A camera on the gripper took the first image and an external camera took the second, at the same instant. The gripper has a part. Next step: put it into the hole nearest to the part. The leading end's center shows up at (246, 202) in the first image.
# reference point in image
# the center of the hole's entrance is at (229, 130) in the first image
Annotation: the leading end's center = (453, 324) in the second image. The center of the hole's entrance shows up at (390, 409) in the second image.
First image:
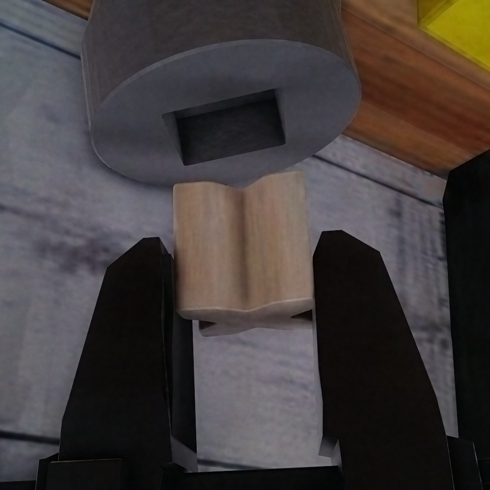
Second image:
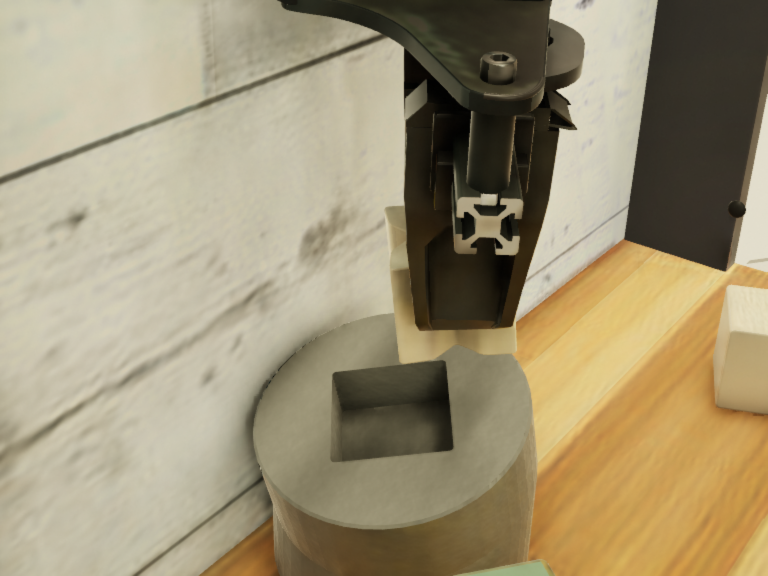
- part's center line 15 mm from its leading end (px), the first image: (249, 273)
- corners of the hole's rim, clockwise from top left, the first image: (160, 113), (283, 86), (286, 144), (184, 166)
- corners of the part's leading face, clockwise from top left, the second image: (393, 297), (502, 287), (517, 354), (399, 365)
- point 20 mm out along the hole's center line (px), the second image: (377, 351)
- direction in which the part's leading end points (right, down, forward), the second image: [0.09, 0.81, 0.58]
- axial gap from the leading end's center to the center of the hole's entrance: 26.6 mm
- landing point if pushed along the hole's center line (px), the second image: (465, 404)
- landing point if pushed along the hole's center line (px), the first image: (223, 90)
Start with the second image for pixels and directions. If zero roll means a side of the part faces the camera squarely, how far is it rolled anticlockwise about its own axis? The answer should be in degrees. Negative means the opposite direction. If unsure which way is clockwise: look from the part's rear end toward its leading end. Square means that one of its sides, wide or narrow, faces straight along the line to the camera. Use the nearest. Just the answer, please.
+3
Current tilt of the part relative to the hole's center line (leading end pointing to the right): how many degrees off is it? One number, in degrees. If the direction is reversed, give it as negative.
-4
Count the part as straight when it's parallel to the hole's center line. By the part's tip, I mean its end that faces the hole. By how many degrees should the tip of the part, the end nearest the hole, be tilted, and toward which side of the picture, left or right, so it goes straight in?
4° to the right
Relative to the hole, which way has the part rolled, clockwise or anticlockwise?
anticlockwise
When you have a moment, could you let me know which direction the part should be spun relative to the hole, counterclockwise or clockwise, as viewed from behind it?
Clockwise
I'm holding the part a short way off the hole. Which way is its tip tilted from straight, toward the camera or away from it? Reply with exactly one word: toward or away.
toward
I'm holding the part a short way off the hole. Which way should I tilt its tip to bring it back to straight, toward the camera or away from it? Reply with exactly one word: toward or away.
away
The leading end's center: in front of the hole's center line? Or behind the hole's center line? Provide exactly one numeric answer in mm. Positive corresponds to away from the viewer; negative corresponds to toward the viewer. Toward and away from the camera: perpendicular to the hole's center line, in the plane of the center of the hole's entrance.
-2.7
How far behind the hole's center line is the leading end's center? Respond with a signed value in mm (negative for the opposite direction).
-2.7
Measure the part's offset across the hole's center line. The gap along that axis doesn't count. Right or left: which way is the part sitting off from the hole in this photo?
right
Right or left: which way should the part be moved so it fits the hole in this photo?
left
